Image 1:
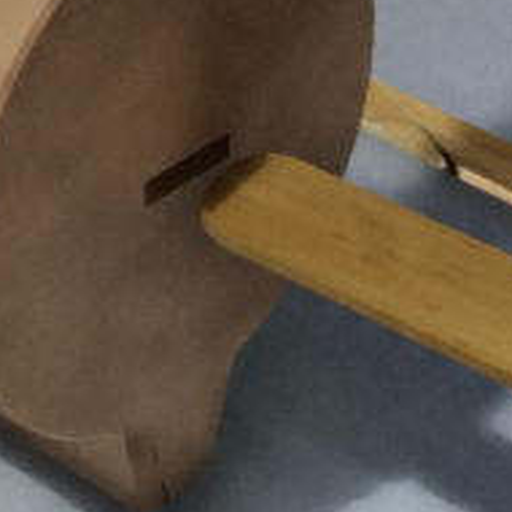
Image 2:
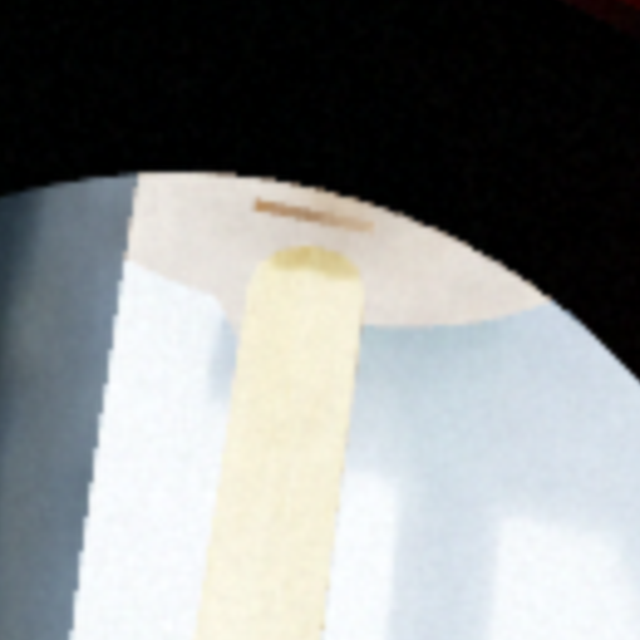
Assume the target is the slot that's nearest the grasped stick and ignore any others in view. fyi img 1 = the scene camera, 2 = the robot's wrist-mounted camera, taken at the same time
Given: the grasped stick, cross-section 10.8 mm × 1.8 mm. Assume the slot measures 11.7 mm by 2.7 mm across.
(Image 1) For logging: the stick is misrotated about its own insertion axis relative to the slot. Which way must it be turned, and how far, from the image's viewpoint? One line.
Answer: clockwise 15 degrees
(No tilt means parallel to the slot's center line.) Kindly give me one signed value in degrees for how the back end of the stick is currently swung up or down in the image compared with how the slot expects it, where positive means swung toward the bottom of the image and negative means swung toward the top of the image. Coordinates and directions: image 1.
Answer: -2°
